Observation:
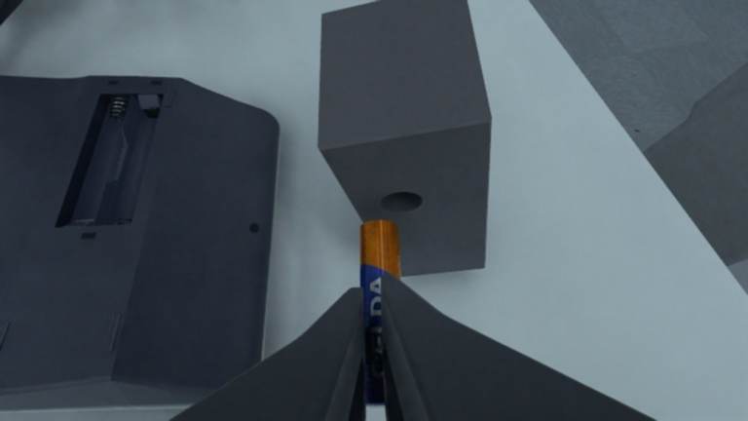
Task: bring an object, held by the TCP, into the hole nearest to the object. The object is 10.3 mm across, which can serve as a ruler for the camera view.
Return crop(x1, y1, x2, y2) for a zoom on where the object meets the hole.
crop(310, 180, 440, 310)
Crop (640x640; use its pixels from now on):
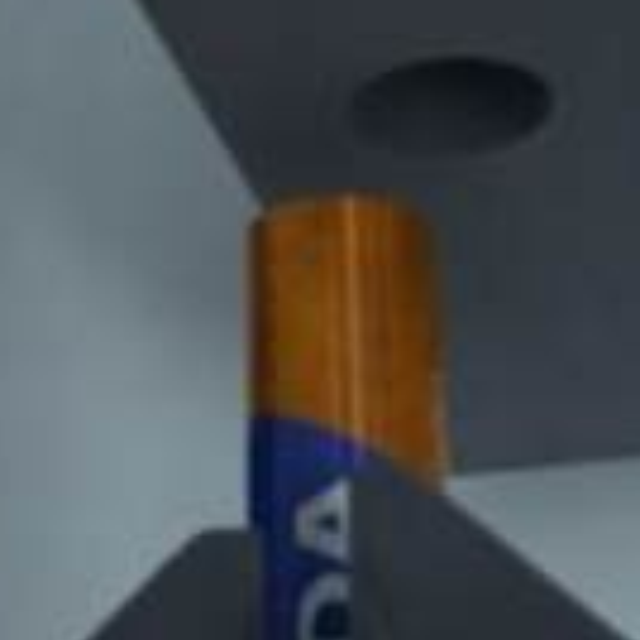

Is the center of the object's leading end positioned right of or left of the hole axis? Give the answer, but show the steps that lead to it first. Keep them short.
Leading end at (338, 213), hole at (448, 109)
Gap along the axis ≈ 5.1 mm
Pushed straight in, it lands at (334, 129)
Its miss has a component of 115.6 px left
Scale that way ≈ 18.09 px/mm
Offset = 115.6 / 18.09 = 6.4 mm
Answer: left

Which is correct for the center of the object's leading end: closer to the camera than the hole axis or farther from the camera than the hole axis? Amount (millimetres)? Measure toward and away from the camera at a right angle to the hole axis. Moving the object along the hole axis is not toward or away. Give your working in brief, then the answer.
Leading end at (338, 213), hole at (448, 109)
Gap along the axis ≈ 5.1 mm
Pushed straight in, it lands at (334, 129)
Its miss has a component of 13.2 px farther from the camera
Scale that way ≈ 8.4 px/mm
Offset = 13.2 / 8.4 = 1.6 mm
Answer: farther, 1.6 mm

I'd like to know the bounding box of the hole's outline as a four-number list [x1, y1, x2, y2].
[344, 57, 553, 156]

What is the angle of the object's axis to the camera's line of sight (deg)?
65°

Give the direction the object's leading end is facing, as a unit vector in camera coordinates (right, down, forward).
[-0.02, -0.89, 0.45]

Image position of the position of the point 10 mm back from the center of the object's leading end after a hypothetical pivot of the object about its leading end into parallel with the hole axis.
(346, 388)

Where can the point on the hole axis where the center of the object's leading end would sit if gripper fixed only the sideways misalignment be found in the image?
(455, 194)
